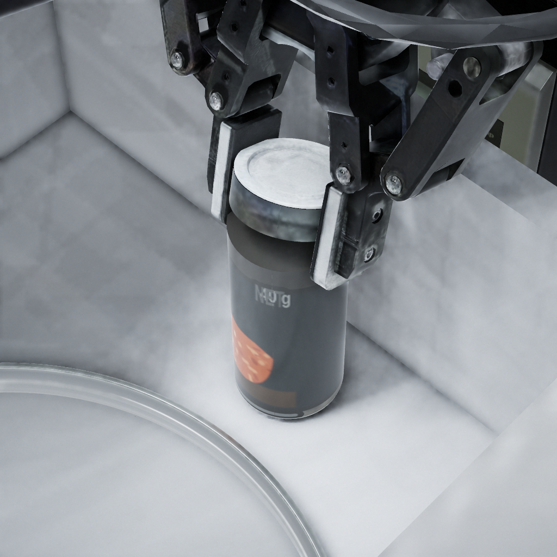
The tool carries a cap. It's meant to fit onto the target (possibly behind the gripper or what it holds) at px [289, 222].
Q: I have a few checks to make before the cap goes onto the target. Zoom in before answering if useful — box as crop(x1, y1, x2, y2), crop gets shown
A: crop(180, 90, 400, 310)
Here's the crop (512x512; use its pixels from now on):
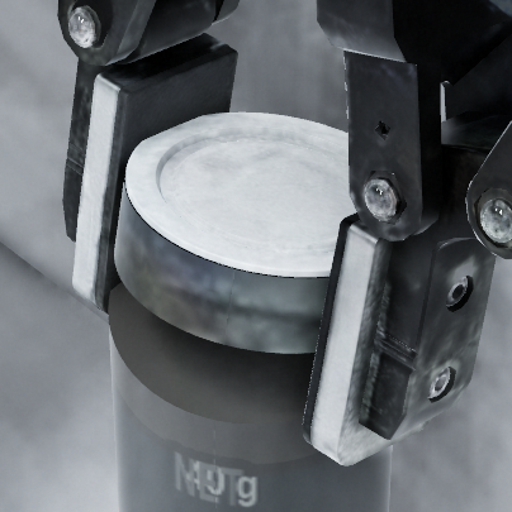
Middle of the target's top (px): (253, 308)
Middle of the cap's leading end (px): (261, 269)
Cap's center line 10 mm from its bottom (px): (272, 207)
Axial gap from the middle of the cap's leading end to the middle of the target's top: 8.7 mm
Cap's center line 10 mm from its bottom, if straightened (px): (262, 222)

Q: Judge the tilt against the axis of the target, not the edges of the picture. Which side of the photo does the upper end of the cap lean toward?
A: The right.

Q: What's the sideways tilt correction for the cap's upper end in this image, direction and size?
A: Left, 8°

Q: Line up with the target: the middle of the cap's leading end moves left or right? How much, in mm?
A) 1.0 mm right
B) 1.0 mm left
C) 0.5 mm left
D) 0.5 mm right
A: B

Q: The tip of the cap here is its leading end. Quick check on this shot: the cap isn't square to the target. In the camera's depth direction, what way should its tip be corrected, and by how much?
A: Away from the camera, 18°

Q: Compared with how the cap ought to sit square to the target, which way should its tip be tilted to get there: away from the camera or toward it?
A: Away from the camera
